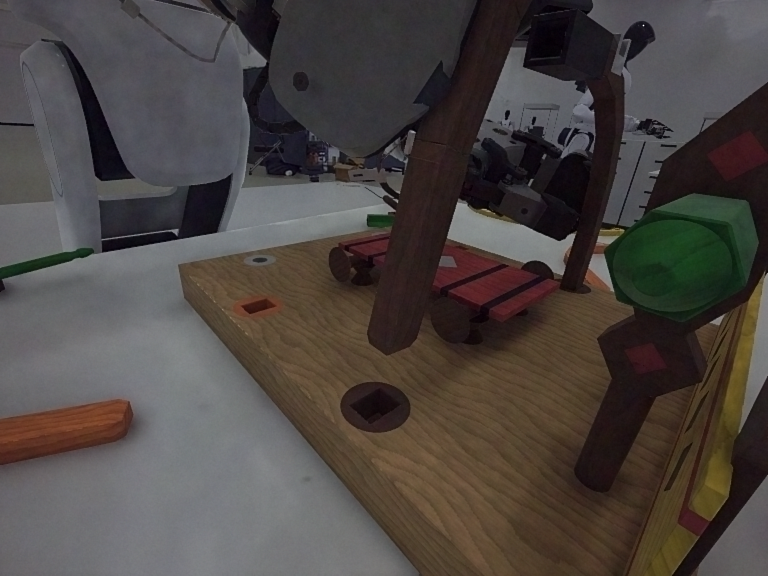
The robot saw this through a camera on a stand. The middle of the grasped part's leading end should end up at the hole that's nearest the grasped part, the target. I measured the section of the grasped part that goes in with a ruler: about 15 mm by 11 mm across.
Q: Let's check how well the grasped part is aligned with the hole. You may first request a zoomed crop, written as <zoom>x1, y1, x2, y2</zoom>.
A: <zoom>160, 120, 520, 480</zoom>
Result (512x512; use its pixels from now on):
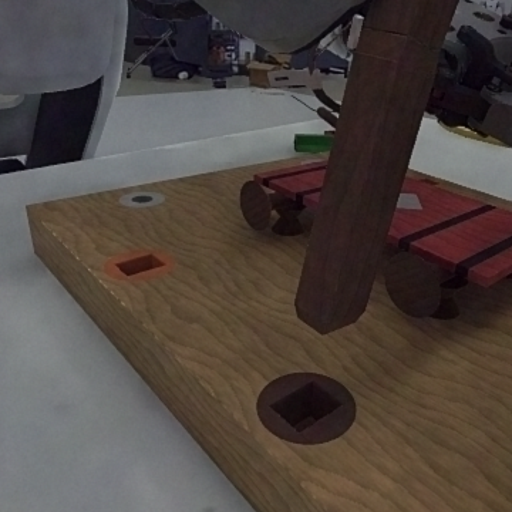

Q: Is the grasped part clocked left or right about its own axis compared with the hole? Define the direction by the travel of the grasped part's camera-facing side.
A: Right

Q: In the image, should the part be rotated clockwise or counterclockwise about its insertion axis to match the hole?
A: clockwise

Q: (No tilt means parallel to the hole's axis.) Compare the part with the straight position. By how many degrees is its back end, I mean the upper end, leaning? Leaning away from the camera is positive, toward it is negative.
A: +4°

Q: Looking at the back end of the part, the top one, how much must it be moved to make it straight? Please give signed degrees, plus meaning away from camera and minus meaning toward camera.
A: -4°

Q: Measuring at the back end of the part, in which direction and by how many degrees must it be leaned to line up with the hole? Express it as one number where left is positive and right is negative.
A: +9°

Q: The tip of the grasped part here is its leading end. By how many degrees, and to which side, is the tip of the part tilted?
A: 9° to the left

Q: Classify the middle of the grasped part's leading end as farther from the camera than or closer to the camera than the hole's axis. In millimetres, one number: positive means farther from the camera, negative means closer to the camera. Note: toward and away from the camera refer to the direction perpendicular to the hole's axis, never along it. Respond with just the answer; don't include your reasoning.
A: -3.9

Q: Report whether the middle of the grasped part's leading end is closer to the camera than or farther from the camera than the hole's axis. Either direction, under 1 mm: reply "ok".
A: Closer

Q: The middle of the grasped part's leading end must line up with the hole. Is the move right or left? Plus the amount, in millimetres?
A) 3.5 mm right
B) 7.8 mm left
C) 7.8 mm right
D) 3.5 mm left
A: D

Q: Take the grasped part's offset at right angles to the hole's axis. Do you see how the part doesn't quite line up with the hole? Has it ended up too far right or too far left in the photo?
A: It's ended up too far right.
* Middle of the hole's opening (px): (306, 405)
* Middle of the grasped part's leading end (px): (326, 320)
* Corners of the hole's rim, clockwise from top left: (271, 406), (313, 382), (341, 404), (298, 431)
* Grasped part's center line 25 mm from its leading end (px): (351, 227)
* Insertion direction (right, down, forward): [-0.07, 0.91, 0.42]
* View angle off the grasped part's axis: 61°
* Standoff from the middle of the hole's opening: 31.3 mm
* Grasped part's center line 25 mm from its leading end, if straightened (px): (334, 228)
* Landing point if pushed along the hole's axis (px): (318, 416)
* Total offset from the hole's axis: 5.2 mm
